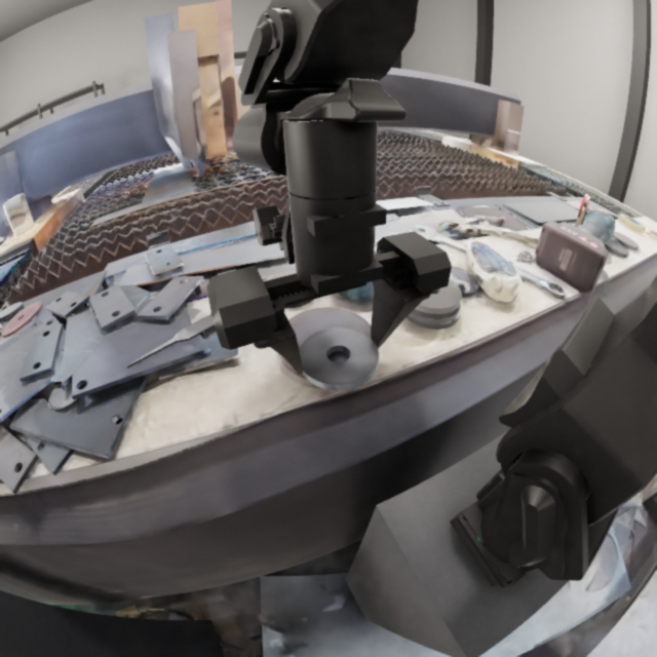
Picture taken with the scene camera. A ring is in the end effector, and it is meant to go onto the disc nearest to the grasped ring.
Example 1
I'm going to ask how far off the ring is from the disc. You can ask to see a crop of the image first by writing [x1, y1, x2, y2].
[230, 290, 450, 510]
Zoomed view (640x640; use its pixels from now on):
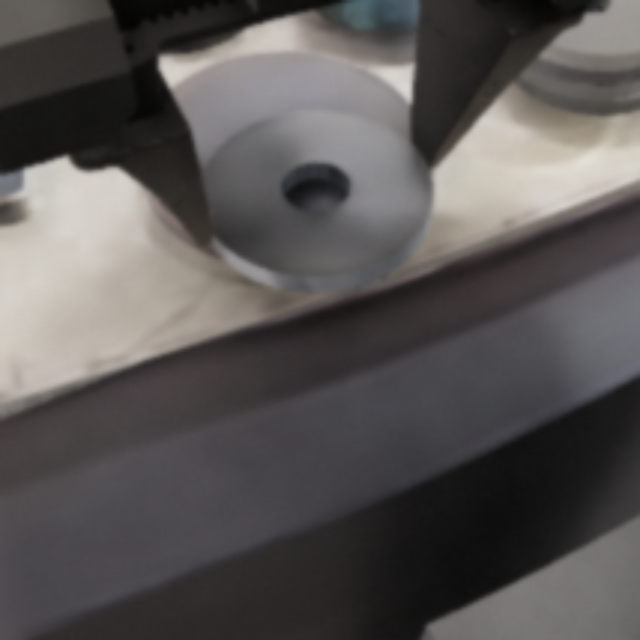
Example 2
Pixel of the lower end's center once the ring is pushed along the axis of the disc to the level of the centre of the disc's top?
(316, 206)
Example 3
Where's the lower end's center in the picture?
(316, 203)
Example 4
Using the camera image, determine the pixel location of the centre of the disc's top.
(281, 138)
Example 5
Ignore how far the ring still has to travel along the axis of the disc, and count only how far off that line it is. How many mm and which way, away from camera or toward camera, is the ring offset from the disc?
32.5 mm toward the camera.
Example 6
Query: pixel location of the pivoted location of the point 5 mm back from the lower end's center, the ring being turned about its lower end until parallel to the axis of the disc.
(316, 192)
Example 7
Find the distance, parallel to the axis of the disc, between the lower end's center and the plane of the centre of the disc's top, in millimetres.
1.7 mm
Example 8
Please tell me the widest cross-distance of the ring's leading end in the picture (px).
231 px
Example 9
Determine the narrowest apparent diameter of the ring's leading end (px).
166 px
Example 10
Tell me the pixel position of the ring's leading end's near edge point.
(319, 293)
